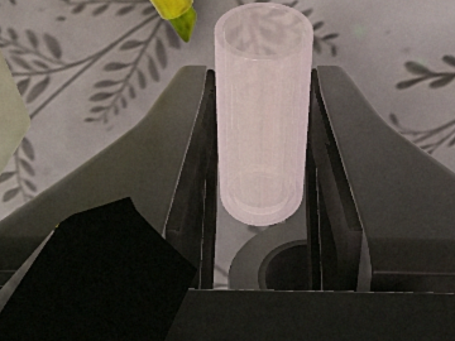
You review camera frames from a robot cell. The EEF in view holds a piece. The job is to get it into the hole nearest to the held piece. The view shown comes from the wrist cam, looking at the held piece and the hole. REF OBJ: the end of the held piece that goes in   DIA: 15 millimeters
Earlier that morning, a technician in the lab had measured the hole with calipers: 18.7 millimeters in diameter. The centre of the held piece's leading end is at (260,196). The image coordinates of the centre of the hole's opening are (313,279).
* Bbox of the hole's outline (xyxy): [265, 244, 363, 317]
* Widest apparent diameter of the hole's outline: 99 px
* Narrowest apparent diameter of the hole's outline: 73 px
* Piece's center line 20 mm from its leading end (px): (262,111)
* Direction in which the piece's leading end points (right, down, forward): [0.02, 0.75, 0.67]
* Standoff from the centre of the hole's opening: 21 mm
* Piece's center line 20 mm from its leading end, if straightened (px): (262,107)
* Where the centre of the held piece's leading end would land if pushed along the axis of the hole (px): (260,276)
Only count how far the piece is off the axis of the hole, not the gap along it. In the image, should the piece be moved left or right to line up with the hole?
Right
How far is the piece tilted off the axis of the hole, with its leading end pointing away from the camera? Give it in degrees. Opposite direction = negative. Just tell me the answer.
3
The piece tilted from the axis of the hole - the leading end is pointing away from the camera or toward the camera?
Away
